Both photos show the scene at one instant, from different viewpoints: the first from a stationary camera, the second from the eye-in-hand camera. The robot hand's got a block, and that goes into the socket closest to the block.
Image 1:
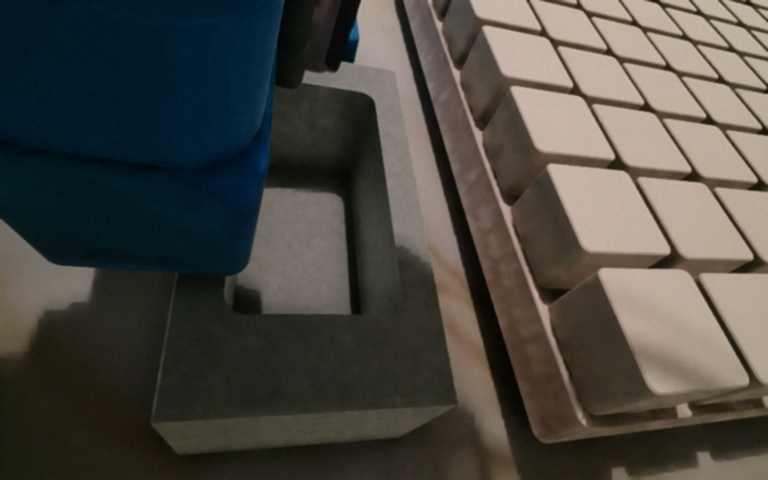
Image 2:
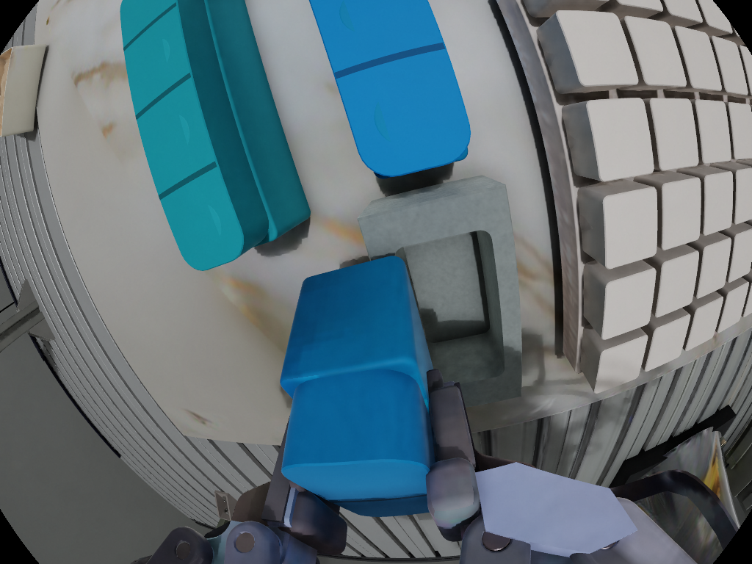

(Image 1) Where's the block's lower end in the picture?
(175, 113)
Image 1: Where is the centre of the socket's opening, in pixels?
(315, 178)
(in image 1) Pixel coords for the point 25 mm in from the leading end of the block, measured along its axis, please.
(162, 13)
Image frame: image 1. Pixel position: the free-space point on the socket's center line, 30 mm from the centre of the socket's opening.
(339, 64)
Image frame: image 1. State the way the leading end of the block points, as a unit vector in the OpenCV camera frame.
[-0.35, 0.32, 0.88]
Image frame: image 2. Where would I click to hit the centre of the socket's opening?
(457, 320)
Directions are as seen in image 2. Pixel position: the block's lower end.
(378, 338)
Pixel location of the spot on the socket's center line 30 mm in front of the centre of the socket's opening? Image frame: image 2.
(467, 374)
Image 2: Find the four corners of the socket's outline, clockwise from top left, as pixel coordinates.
(391, 249), (490, 227), (504, 375), (429, 389)
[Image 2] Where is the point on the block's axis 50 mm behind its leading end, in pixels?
(381, 476)
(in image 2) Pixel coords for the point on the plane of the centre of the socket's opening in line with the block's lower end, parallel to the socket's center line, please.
(381, 323)
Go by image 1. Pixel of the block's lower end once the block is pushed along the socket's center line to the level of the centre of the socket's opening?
(180, 147)
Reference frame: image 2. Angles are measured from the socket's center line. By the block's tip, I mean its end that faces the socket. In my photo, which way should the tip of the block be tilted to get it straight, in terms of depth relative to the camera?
Away from the camera
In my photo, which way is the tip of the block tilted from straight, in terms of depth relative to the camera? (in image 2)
Toward the camera
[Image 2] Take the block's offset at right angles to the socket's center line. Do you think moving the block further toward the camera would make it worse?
No
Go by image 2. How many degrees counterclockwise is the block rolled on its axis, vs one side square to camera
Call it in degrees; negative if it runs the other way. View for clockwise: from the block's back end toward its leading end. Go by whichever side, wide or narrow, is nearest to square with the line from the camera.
14.9
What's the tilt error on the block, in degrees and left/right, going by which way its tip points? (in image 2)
6.9° left
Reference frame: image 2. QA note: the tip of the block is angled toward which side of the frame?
Left
